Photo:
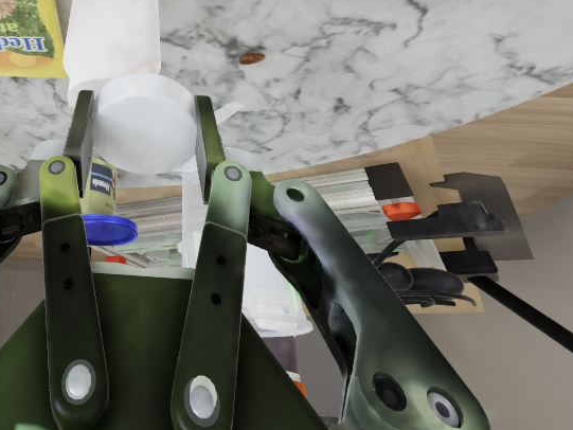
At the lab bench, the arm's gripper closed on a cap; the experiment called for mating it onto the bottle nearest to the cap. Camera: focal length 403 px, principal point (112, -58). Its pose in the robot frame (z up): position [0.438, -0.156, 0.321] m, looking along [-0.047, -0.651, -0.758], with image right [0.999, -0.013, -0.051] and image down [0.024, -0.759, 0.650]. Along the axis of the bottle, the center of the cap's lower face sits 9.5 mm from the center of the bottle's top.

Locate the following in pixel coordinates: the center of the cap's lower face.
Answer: (144, 113)
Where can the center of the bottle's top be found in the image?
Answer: (109, 101)
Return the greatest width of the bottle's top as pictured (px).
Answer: 85
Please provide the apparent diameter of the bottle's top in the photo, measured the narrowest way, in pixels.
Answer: 43
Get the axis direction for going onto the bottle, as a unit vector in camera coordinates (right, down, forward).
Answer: [0.05, -0.65, 0.76]
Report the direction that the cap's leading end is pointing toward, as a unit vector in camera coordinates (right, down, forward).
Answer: [0.08, -0.41, 0.91]
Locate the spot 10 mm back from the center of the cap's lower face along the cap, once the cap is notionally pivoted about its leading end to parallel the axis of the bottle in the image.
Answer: (144, 135)
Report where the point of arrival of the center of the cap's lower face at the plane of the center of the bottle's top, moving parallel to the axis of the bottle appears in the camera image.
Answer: (144, 93)
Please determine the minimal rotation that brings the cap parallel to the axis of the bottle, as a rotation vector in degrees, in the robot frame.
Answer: [17, 1, 0]
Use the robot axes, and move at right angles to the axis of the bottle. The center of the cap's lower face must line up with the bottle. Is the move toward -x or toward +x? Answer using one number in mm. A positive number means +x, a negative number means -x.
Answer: -16.6
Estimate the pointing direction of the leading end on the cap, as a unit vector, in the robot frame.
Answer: [0.02, -0.29, -0.96]
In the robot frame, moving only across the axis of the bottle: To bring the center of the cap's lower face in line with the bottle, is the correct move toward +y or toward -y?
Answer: -y
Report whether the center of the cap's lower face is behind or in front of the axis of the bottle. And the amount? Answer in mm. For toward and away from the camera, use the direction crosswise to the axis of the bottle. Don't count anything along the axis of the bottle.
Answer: 8.6 mm in front
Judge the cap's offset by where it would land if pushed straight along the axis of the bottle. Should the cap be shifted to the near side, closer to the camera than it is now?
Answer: No
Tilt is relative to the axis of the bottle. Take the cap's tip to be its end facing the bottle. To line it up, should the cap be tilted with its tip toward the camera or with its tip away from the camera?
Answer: Tilt it 16.6° with its tip toward the camera.
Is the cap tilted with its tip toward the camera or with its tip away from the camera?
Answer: It's tilted 16.6° with its tip away from the camera.
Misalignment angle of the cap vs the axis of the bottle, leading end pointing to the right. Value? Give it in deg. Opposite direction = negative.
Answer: 1.5
